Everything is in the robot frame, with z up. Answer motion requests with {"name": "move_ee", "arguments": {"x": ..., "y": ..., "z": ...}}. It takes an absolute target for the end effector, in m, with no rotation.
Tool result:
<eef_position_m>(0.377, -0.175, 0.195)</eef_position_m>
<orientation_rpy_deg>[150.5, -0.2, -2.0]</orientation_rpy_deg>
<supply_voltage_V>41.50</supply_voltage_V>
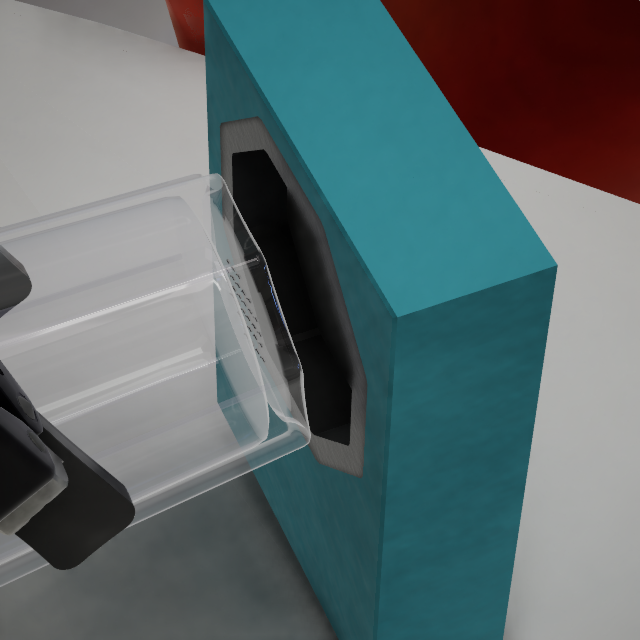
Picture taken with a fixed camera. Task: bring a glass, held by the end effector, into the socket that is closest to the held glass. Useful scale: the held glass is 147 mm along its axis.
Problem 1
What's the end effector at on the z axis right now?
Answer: 0.195
